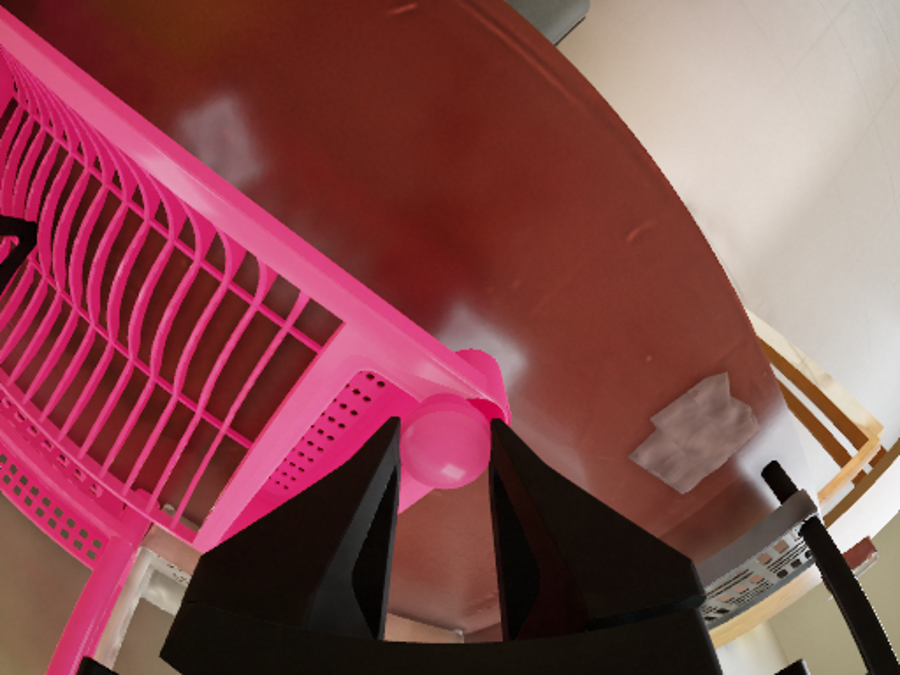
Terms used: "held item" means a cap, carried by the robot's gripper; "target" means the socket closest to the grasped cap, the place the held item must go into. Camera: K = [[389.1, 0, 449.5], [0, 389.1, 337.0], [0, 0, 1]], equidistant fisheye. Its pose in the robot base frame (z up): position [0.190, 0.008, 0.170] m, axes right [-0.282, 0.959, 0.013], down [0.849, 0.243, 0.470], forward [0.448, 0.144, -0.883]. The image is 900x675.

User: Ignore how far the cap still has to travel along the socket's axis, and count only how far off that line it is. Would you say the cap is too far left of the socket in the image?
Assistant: Yes
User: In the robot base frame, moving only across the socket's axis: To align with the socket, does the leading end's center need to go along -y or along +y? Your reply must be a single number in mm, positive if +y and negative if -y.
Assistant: 12.0
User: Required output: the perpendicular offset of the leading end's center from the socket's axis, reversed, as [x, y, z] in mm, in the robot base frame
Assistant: [3.5, 12.0, 0.0]
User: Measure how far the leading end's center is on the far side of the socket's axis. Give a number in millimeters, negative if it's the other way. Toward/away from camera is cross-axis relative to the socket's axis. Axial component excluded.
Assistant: -7.3
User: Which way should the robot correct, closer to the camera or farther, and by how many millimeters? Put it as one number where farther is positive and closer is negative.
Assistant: +7.3 mm
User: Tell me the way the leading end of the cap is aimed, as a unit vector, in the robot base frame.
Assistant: [0.23, 0.06, -0.97]
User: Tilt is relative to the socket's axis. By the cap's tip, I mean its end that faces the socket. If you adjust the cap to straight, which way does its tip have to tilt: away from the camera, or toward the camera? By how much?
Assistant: Toward the camera, 14 degrees
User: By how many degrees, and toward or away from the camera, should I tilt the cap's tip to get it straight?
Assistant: 14 degrees, toward the camera.
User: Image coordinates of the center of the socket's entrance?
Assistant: (473, 423)
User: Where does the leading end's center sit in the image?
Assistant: (444, 422)
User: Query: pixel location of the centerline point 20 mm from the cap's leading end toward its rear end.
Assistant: (445, 452)
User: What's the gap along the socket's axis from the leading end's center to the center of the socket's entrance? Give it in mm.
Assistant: 7.0 mm
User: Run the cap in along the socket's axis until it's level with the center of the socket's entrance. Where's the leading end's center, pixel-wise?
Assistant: (444, 409)
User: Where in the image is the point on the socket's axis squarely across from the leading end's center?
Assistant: (475, 436)
